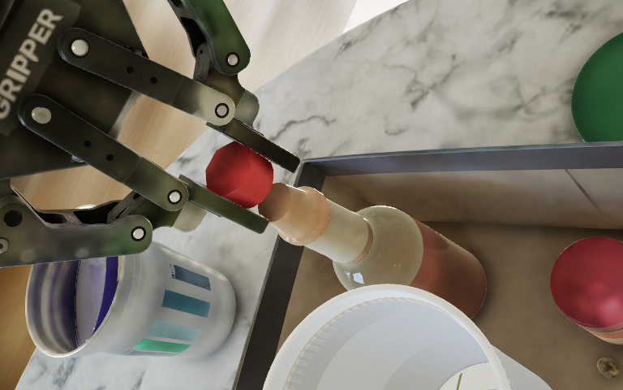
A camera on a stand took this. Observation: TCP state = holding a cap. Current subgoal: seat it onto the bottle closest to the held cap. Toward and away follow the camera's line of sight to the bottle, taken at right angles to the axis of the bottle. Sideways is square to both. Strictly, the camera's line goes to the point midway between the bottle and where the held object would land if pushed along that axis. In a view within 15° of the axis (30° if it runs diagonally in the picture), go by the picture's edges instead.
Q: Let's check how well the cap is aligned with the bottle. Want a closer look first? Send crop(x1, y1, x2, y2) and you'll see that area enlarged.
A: crop(210, 120, 310, 220)
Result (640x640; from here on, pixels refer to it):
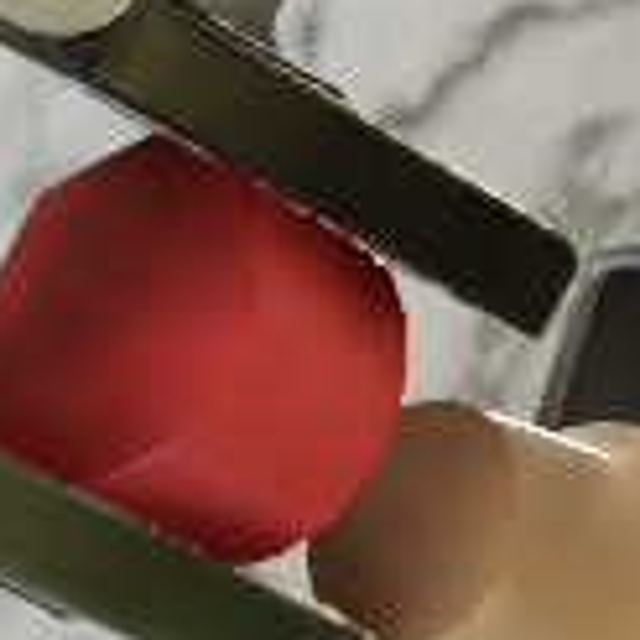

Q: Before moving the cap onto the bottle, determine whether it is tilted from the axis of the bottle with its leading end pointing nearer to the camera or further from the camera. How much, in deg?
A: 1.1° nearer

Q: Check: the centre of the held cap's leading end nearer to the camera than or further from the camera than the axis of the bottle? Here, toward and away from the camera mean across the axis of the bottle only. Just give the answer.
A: Further

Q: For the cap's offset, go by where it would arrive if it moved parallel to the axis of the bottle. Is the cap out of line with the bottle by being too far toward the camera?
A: No

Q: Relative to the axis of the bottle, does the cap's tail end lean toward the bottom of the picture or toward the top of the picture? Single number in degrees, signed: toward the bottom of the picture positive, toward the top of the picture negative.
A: -0.6
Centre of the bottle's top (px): (410, 524)
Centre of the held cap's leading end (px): (262, 395)
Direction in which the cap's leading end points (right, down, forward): [0.58, 0.32, 0.75]
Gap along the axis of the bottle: 12.5 mm
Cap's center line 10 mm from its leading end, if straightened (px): (161, 343)
